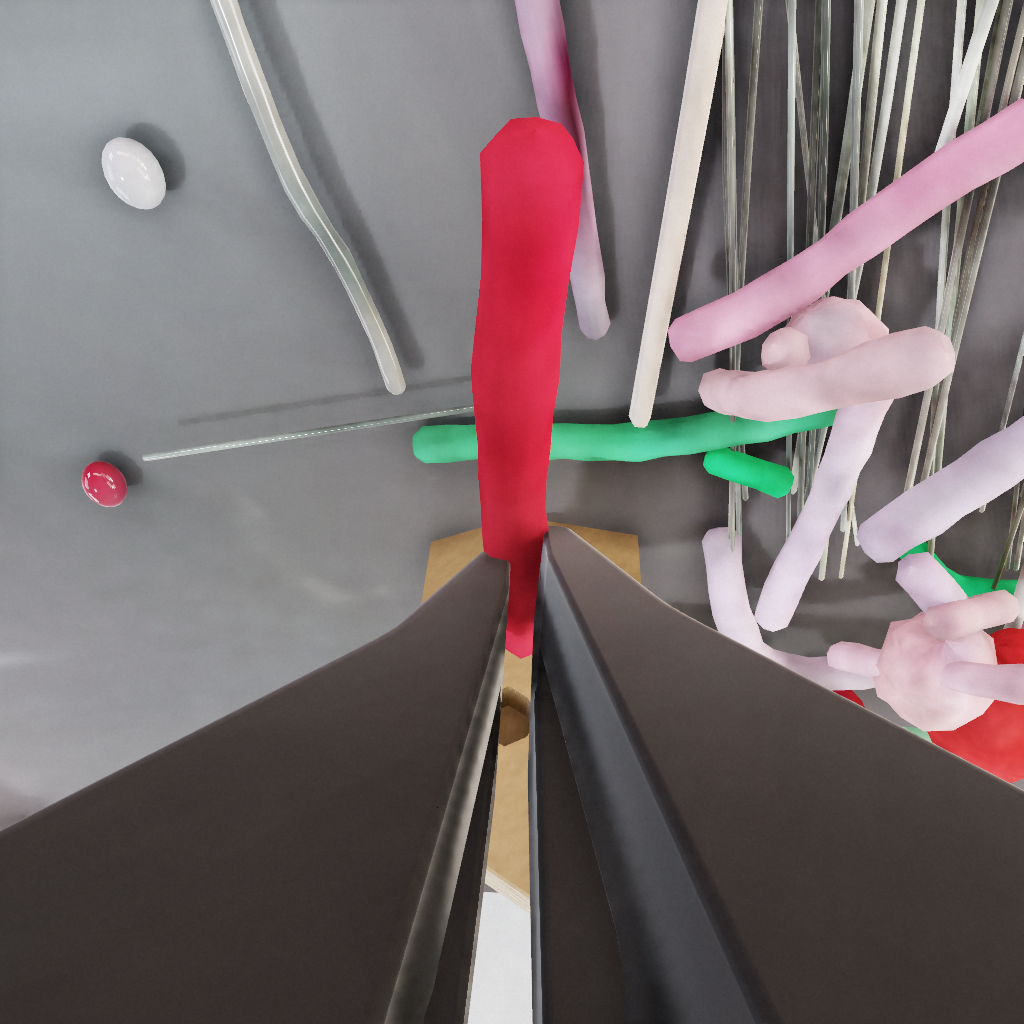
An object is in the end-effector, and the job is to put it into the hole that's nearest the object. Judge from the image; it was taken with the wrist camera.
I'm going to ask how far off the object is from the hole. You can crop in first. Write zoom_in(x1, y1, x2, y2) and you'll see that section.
zoom_in(310, 480, 640, 810)
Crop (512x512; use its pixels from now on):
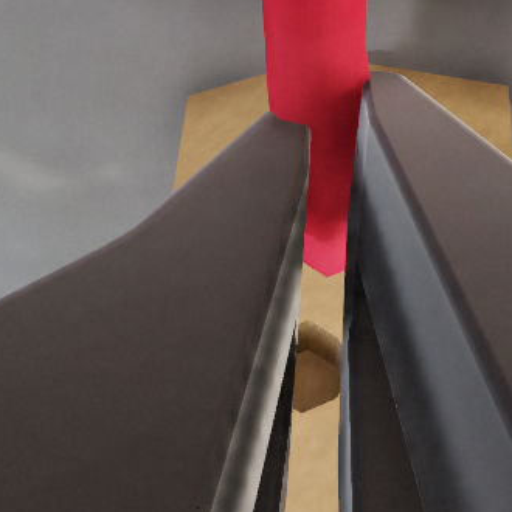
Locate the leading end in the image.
[329, 249]
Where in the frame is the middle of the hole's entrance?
[305, 365]
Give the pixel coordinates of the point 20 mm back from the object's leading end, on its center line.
[332, 127]
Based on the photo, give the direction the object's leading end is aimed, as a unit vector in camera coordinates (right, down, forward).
[0.00, 0.55, 0.84]
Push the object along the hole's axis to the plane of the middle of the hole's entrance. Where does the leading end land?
[324, 367]
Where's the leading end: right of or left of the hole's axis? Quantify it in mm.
2 mm right
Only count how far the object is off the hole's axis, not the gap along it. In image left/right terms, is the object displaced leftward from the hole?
No
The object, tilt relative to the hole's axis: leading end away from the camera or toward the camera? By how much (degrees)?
4° toward
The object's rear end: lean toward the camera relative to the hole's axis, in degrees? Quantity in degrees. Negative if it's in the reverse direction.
-4
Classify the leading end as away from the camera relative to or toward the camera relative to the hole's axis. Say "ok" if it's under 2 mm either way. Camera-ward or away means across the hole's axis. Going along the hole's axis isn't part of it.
ok
